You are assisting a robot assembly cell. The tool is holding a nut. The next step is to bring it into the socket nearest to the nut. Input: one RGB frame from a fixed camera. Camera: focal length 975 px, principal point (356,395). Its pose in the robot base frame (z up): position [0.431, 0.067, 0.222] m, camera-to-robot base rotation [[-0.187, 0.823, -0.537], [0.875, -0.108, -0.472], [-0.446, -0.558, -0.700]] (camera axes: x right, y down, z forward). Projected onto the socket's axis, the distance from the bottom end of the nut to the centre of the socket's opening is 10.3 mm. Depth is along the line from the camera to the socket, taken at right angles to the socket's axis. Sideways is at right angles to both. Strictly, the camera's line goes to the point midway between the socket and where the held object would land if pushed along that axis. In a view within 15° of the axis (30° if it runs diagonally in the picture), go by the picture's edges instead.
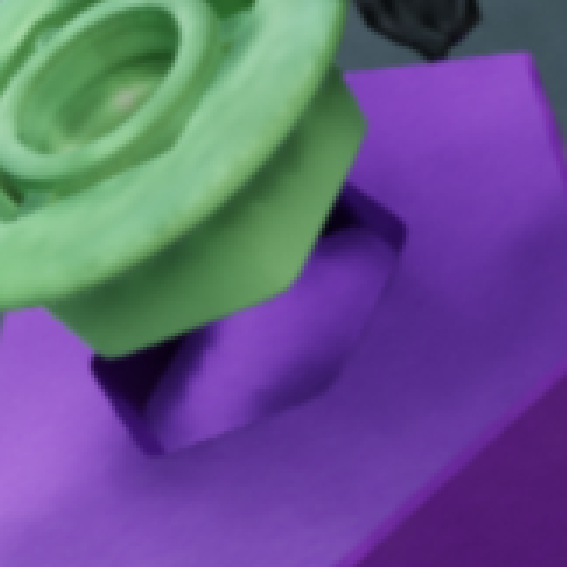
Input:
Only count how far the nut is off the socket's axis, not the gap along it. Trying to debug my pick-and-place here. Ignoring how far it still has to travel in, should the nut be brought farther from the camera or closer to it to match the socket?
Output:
Farther

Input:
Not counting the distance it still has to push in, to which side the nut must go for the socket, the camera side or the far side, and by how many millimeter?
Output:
To the far side, 2.1 mm.

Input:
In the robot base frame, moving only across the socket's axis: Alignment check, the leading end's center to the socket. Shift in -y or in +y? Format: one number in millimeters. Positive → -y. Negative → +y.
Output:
3.1

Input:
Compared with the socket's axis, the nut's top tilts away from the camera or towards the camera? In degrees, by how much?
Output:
6° towards

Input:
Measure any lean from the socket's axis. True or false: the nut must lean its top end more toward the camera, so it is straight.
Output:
False

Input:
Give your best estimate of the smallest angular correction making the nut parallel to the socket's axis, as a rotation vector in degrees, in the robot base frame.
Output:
[3, -5, 0]

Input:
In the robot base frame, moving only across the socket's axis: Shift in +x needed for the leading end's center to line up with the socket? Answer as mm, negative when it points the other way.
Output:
0.0

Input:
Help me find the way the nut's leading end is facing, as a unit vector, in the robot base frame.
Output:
[-0.08, -0.06, -0.99]

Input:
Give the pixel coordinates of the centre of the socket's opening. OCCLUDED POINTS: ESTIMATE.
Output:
(240,299)

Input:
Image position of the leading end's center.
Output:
(199,203)

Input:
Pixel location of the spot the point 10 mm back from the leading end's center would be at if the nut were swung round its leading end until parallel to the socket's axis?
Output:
(114,96)

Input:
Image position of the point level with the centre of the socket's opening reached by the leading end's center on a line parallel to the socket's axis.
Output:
(272,293)

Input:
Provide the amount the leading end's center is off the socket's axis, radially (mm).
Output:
3.1
